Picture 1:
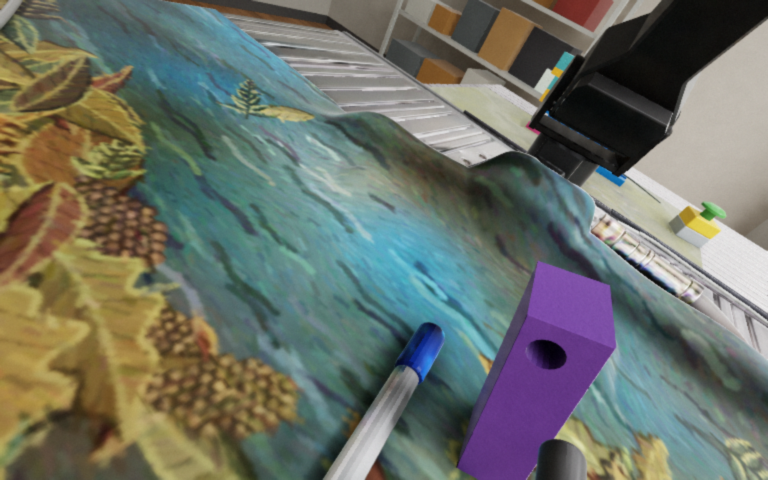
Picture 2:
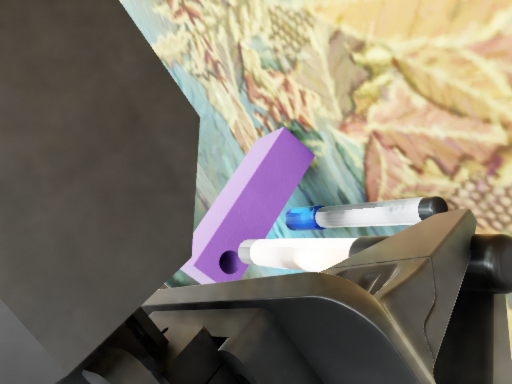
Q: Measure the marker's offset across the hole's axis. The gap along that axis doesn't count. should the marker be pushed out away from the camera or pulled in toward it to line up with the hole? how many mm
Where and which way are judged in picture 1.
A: pulled in toward the camera, 4.0 mm

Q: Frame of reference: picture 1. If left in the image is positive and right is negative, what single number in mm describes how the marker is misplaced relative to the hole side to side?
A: -6.8 mm
